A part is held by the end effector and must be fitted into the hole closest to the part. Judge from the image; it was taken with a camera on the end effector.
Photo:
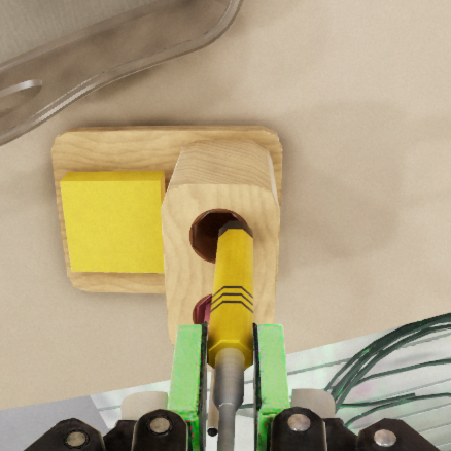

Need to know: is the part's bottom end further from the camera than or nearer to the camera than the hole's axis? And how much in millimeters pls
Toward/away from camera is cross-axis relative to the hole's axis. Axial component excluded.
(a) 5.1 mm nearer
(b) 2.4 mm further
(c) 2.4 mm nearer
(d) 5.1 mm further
c
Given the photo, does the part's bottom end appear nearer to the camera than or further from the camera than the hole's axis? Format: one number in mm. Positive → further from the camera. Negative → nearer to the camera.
-2.4
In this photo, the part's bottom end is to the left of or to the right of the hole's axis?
right
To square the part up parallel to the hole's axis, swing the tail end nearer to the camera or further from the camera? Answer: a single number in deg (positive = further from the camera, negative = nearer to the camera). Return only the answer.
-2
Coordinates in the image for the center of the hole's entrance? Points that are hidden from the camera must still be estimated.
(219, 236)
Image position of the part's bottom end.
(236, 234)
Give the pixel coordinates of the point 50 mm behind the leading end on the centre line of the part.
(232, 307)
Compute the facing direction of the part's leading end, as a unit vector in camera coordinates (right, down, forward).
[0.04, -0.47, 0.88]
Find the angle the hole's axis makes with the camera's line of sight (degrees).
26 deg
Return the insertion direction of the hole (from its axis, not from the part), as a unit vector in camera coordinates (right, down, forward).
[0.03, -0.44, 0.90]
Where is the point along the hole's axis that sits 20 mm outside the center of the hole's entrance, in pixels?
(217, 260)
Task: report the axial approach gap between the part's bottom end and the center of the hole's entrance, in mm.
2.1 mm
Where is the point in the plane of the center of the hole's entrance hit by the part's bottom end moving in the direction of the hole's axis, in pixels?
(236, 232)
